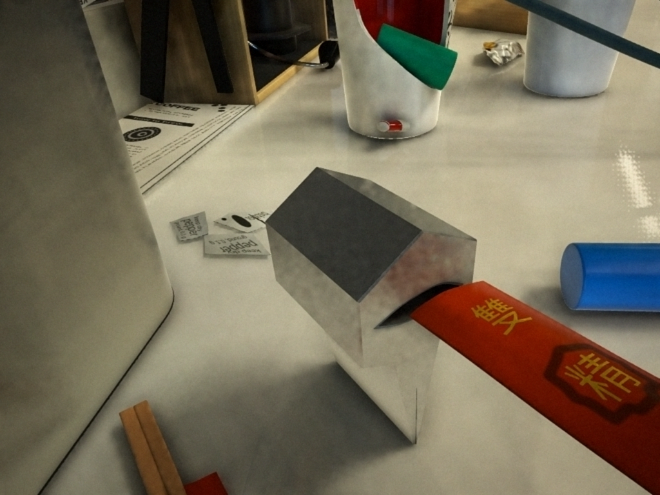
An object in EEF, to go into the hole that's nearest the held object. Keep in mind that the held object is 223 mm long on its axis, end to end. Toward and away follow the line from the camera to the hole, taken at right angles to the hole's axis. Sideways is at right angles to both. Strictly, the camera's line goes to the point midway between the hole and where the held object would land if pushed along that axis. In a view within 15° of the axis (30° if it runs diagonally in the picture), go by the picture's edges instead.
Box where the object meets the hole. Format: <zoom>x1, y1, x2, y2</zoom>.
<zoom>280, 60, 660, 440</zoom>
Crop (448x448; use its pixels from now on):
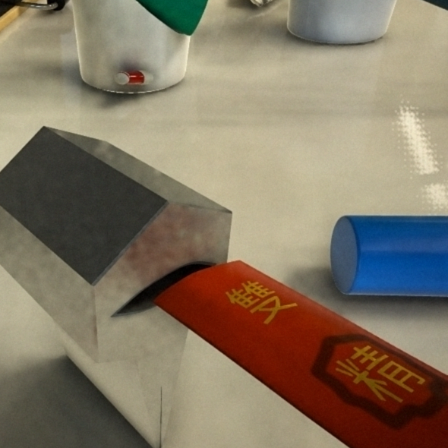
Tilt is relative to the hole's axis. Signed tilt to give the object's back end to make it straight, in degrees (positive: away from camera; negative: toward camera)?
+3°
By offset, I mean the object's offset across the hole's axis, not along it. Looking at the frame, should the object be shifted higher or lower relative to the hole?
Lower
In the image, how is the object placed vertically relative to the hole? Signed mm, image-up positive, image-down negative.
+5.7 mm
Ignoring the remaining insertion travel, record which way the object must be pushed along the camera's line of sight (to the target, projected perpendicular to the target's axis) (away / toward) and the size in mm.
Toward, 4.0 mm
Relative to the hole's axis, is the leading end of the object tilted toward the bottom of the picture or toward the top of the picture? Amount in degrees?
Down, 2 deg
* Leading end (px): [196, 278]
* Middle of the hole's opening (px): [166, 287]
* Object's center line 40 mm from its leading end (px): [356, 380]
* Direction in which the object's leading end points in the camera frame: [-0.54, -0.38, 0.75]
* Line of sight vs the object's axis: 56 deg
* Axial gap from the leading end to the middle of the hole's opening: 2.3 mm
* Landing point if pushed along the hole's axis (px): [188, 273]
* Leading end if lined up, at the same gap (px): [173, 292]
